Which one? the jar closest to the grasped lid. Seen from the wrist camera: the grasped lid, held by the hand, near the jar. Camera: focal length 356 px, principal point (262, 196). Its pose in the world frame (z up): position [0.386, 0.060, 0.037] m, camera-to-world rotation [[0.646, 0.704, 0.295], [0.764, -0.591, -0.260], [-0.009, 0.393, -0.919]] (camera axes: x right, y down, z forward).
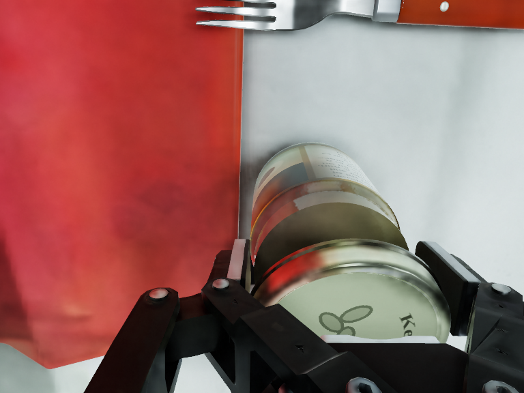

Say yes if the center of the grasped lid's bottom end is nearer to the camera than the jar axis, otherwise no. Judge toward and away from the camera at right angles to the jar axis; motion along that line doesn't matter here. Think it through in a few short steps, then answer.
Leading end at (341, 316), jar at (331, 273)
Gap along the axis ≈ 19.5 mm
Pushed straight on, it lands at (333, 285)
Its miss has a component of 11.9 px further from the camera
Scale that way ≈ 1.89 px/mm
Offset = 11.9 / 1.89 = 6.3 mm
Final answer: no
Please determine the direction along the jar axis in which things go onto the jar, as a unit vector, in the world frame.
[0.00, 0.00, -1.00]
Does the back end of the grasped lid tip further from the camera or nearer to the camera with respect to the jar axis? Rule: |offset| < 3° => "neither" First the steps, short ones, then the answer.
If it were straight, the grasped lid would be seen about 43° from end-on
It's seen about 49° from end-on
Its back end leans 49 - 43 = 6° further from the camera, so its leading end points nearer to the camera
Final answer: further
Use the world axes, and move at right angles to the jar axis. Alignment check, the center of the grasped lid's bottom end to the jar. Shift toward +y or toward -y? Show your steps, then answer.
Move to the right ≈ 0.7 mm, along [0.39, 0.92, 0.00]
Move further from the camera ≈ -6.3 mm, along [0.92, -0.39, 0.00]
y: 0.7 × 0.92 + -6.3 × -0.39 = 3.1 mm
Final answer: +y
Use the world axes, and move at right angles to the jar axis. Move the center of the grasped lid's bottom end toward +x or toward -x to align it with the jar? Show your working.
Move to the right ≈ 0.7 mm, along [0.39, 0.92, 0.00]
Move further from the camera ≈ -6.3 mm, along [0.92, -0.39, 0.00]
x: 0.7 × 0.39 + -6.3 × 0.92 = -5.5 mm
Final answer: -x
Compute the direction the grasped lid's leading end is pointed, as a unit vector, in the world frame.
[-0.09, 0.06, -0.99]
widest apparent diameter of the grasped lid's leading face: 197 px
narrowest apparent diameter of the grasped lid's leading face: 136 px
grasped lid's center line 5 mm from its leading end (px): (344, 326)
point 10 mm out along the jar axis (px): (335, 287)
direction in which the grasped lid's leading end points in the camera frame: [0.00, -0.49, 0.87]
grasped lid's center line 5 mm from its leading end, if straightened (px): (344, 325)
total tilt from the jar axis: 6°
